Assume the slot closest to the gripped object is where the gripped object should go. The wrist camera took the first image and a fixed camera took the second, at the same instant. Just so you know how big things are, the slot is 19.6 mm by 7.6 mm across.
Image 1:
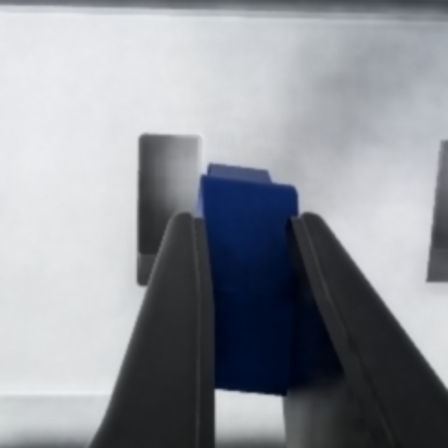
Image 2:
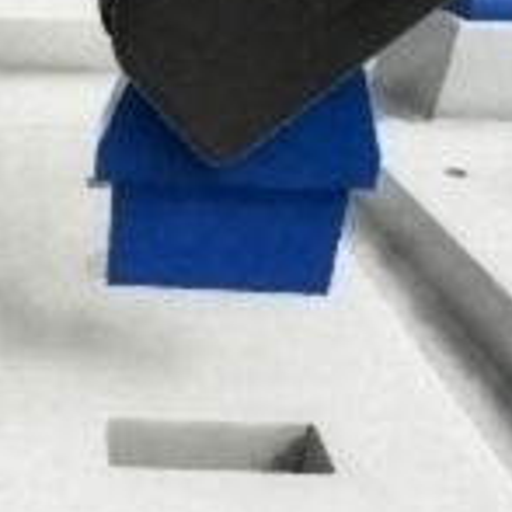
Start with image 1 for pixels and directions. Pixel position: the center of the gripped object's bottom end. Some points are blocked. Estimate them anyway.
(225, 245)
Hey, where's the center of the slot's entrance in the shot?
(169, 212)
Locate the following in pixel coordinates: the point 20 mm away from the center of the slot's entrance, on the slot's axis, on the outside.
(173, 278)
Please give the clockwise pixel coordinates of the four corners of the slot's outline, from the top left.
(138, 133), (203, 134), (199, 286), (137, 286)
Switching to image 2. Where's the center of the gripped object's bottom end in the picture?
(213, 273)
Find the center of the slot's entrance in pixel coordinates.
(214, 443)
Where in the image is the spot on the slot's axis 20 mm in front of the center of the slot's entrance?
(256, 234)
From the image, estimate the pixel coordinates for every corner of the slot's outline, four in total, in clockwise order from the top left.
(101, 415), (313, 421), (337, 473), (108, 466)
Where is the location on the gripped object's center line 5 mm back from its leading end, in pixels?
(220, 218)
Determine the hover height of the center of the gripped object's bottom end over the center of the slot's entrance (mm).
13.8 mm
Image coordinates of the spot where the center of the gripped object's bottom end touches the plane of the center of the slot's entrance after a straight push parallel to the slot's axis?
(190, 405)
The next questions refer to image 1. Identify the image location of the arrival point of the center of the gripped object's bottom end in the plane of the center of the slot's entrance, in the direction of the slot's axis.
(218, 202)
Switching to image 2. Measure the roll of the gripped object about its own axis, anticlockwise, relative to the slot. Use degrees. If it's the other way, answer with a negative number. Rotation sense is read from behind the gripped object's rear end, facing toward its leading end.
-6.9
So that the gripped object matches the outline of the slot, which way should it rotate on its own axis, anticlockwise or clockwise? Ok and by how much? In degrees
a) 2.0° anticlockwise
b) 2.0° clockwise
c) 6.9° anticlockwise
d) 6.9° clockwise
c
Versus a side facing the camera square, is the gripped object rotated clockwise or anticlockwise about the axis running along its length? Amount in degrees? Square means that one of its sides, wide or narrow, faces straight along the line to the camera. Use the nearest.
anticlockwise, 6.5°
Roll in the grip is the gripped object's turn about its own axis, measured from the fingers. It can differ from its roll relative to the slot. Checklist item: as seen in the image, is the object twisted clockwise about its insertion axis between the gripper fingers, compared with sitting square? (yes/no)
Yes
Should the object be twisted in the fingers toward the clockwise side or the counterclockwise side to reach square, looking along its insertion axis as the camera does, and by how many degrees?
the counterclockwise side, 6.7 degrees
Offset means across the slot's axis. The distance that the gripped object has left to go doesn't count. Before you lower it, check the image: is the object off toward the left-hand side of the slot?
Yes
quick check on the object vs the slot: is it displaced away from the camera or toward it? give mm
away from the camera, 5.2 mm
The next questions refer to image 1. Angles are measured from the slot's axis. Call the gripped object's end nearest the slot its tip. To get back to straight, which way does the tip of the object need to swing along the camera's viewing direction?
Toward the camera
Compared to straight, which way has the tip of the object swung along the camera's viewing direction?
Away from the camera
